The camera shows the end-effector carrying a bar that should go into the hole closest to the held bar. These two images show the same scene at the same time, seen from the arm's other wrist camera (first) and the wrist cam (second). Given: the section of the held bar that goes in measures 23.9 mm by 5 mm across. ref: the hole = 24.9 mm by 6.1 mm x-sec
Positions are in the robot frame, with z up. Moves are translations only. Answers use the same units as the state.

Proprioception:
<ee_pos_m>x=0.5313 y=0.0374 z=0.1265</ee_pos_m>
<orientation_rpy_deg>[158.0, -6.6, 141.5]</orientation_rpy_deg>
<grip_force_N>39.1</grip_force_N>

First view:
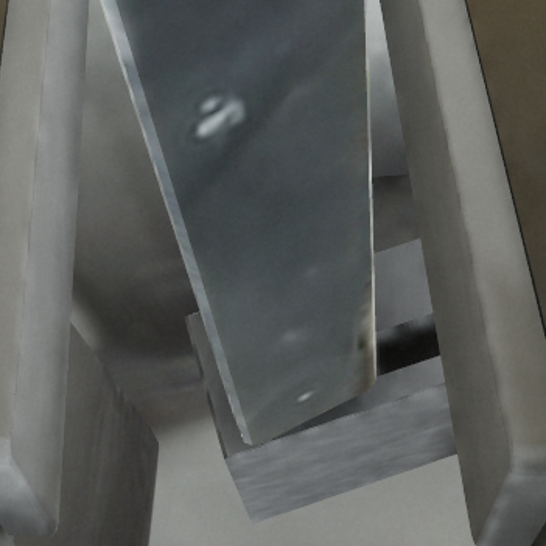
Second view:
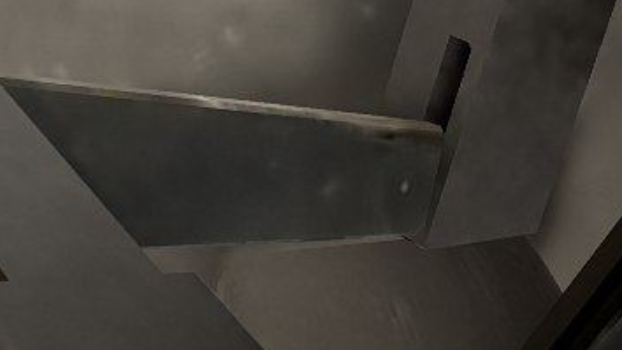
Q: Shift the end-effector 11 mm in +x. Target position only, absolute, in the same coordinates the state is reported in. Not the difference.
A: x=0.5423 y=0.0374 z=0.1265
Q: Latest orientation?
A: [158.0, -6.6, 141.5]
